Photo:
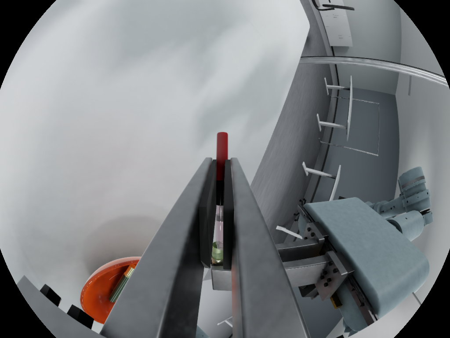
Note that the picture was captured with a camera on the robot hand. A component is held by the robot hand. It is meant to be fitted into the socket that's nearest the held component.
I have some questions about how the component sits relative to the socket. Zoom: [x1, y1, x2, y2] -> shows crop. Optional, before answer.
[150, 190, 250, 290]
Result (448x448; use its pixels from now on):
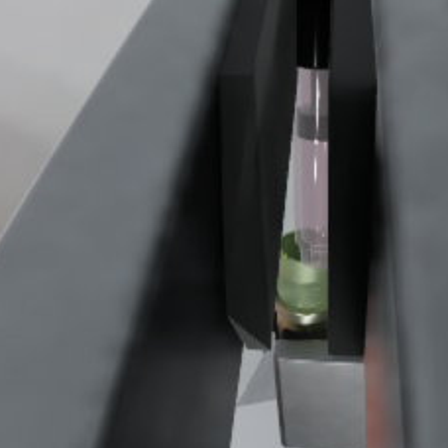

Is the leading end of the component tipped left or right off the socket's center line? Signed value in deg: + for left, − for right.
0

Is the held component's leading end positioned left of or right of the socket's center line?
Right

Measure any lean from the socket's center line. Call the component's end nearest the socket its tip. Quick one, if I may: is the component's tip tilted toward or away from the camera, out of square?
Toward

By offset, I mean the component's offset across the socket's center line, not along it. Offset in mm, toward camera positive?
6.8 mm
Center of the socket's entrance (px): [305, 244]
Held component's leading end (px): [320, 260]
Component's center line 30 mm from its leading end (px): [321, 59]
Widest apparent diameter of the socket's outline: 47 px
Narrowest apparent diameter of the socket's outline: 32 px
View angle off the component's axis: 61°
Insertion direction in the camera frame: [-0.02, 0.95, 0.31]
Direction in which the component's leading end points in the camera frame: [-0.01, 1.00, 0.03]
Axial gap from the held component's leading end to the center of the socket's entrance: 3.5 mm
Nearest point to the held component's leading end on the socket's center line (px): [305, 228]
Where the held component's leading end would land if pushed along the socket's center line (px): [320, 276]
